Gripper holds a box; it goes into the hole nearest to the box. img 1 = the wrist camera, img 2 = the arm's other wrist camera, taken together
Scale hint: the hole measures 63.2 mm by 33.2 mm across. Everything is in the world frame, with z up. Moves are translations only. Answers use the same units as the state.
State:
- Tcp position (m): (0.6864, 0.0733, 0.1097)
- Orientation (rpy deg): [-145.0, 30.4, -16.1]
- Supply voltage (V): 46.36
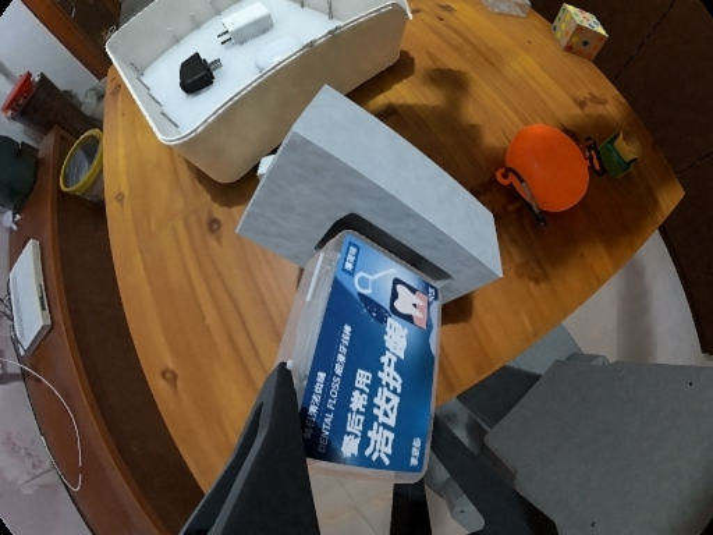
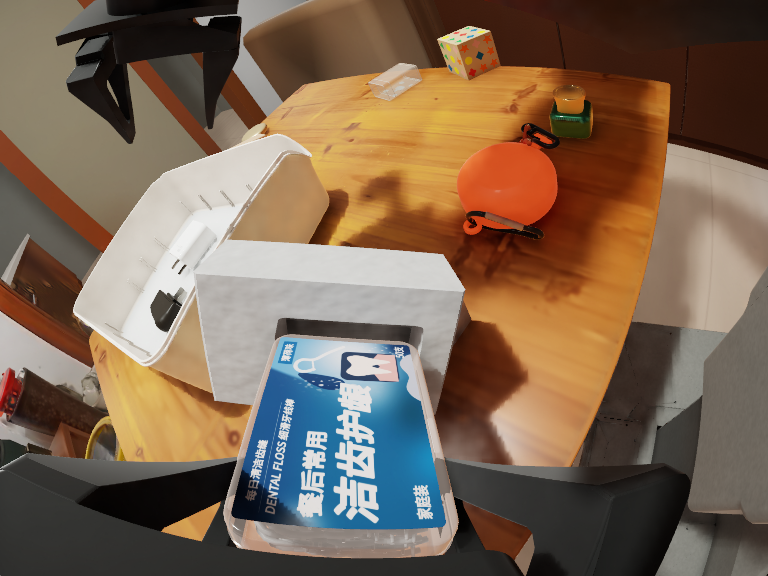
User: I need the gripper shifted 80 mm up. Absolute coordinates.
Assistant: (0.6864, 0.0733, 0.1897)
